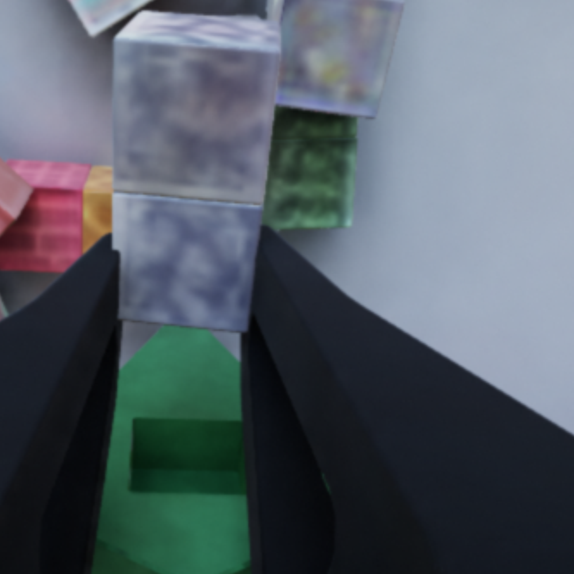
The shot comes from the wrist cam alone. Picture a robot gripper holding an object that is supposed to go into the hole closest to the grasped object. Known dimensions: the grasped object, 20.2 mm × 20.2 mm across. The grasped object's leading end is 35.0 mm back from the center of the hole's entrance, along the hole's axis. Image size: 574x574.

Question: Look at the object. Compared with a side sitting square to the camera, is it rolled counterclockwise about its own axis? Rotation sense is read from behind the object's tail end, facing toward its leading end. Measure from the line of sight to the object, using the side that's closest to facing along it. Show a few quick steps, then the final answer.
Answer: Across its leading end, its midline runs from (122, 287) to (250, 300)
Square to the camera, that would run from (122, 290) to (250, 298)
So it's rolled about 4° clockwise
Answer: no

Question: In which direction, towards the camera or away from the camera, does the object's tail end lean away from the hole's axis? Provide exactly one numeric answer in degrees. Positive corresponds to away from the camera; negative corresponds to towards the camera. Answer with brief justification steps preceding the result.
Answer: If it were straight, the object would be seen about 65° from end-on
It's seen about 60° from end-on
Its tail end leans 65 - 60 = 5° towards the camera, so its leading end points away from the camera
Answer: -5

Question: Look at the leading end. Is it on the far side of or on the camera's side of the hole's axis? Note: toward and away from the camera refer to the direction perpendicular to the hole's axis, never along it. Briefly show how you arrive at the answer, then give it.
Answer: Leading end at (186, 294), hole at (189, 453)
Gap along the axis ≈ 35.0 mm
Pushed straight in, it lands at (176, 473)
Its miss has a component of 20.2 px towards the camera
Scale that way ≈ 3.51 px/mm
Offset = 20.2 / 3.51 = 5.8 mm
Answer: camera's side

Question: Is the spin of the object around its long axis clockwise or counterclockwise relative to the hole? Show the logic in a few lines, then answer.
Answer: Across its leading end, its midline runs from (122, 287) to (250, 300)
Matched to the hole, that would run from (121, 291) to (250, 296)
So it's rolled about 7° clockwise
Answer: clockwise

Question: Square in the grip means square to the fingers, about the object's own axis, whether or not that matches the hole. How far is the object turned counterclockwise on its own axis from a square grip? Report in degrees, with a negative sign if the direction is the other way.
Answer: -6
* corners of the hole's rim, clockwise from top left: (132, 417), (243, 420), (255, 495), (127, 492)
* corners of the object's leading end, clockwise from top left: (133, 259), (252, 270), (248, 335), (110, 321)
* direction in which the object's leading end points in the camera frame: [-0.05, 0.87, 0.49]
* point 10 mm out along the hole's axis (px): (192, 408)
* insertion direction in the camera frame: [-0.05, 0.91, 0.42]
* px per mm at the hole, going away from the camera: 3.4
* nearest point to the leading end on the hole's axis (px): (201, 280)
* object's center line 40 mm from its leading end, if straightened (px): (201, 25)
